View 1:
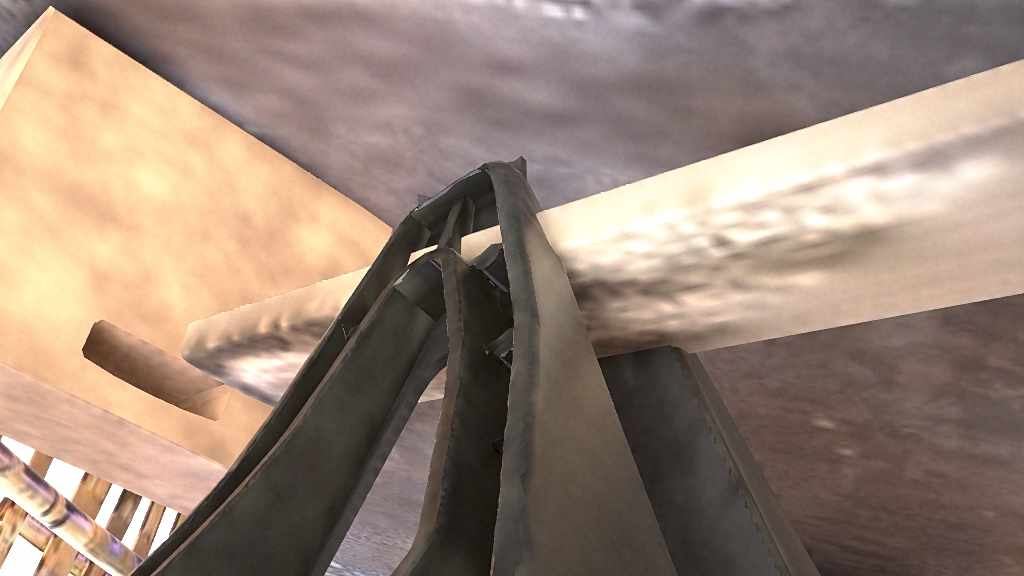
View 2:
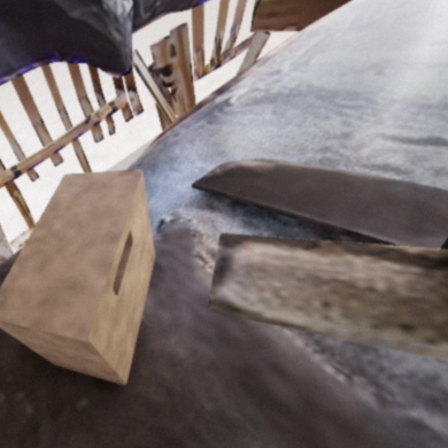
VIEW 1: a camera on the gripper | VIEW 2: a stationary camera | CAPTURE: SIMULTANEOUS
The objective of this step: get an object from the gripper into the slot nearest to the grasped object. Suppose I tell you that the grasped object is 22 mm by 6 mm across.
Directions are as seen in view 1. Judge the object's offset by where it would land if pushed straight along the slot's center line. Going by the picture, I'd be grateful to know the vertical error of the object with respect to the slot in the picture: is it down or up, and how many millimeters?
Down, 4.8 mm
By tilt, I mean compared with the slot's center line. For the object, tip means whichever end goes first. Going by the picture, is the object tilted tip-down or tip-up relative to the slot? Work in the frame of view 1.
tip-up
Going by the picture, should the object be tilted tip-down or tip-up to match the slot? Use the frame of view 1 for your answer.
tip-down
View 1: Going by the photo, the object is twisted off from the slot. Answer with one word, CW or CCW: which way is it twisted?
CCW
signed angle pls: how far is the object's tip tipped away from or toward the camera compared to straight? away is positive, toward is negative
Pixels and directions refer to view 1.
-2.2°
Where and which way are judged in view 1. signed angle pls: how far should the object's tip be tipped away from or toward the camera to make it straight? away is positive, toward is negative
+2.2°
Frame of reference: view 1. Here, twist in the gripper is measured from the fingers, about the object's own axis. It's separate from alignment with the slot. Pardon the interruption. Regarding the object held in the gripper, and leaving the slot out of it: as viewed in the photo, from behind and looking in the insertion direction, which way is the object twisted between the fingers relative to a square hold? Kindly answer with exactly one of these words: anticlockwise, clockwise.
anticlockwise
